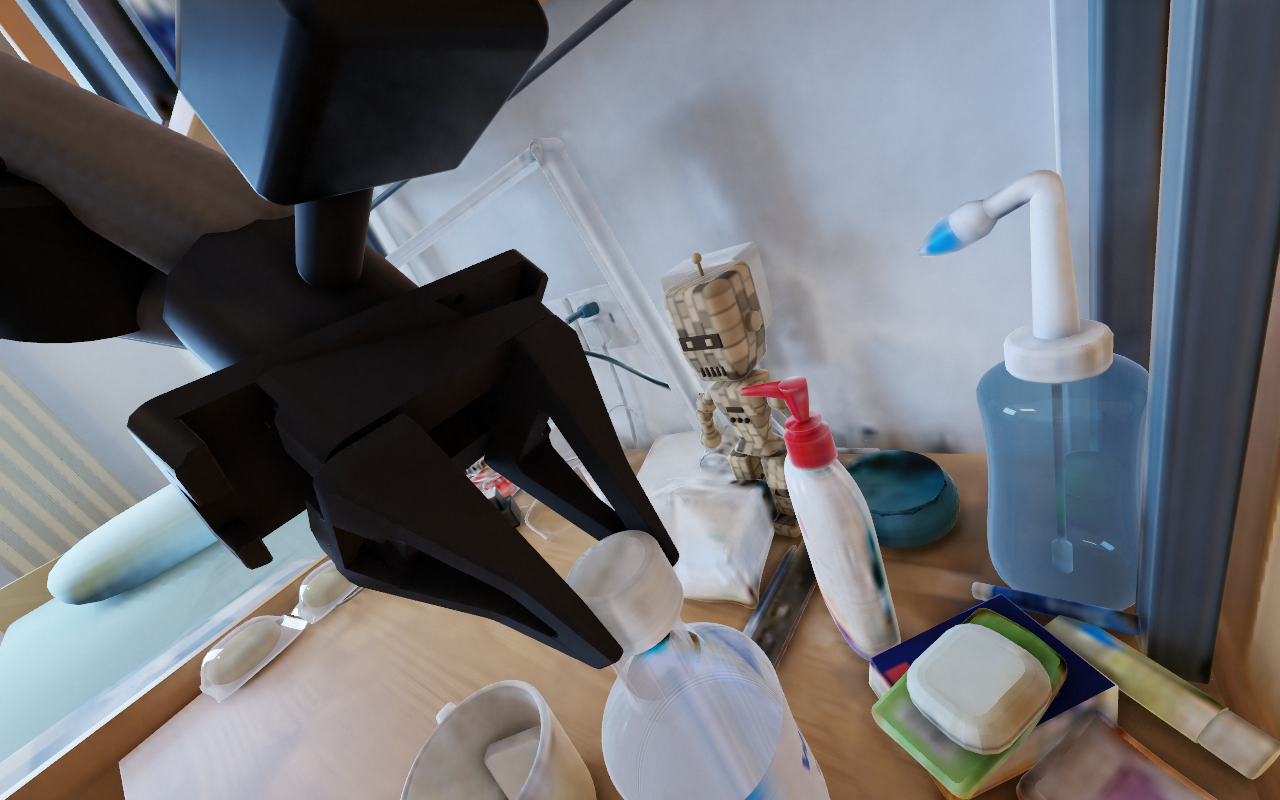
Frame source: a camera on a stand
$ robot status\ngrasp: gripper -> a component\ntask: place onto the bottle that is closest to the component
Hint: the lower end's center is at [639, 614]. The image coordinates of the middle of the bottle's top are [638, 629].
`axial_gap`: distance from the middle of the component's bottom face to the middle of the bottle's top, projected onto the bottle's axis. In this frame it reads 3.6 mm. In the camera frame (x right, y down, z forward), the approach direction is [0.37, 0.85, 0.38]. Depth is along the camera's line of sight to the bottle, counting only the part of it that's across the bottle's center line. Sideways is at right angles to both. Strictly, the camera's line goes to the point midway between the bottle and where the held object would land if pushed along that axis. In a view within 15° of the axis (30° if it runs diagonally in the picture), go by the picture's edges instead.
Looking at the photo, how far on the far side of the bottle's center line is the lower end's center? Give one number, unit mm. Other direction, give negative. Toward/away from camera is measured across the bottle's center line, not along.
1
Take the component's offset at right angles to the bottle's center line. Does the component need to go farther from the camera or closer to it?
Closer to the camera, by 1 mm.
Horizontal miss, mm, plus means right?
2 mm
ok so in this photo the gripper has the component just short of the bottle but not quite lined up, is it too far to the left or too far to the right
too far to the right
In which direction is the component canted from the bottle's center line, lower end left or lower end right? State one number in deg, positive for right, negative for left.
1.3
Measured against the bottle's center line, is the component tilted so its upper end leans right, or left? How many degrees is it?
left, 1.3 deg
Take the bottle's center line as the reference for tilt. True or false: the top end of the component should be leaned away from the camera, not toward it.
False
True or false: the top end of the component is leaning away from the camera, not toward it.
True
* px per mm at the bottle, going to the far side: 2.7
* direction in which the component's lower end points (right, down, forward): [0.42, 0.85, 0.32]
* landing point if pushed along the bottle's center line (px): [643, 622]
